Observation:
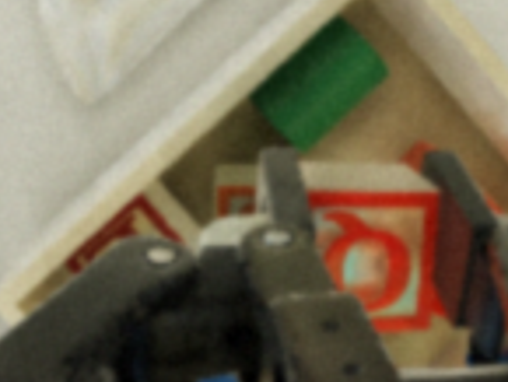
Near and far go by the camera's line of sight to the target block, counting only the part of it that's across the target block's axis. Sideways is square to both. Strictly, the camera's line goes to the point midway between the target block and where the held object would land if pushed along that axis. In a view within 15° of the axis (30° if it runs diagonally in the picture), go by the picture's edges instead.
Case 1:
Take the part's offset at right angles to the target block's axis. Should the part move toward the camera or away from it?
away
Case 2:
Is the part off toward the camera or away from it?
toward
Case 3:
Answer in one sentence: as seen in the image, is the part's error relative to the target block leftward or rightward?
Its error is rightward.
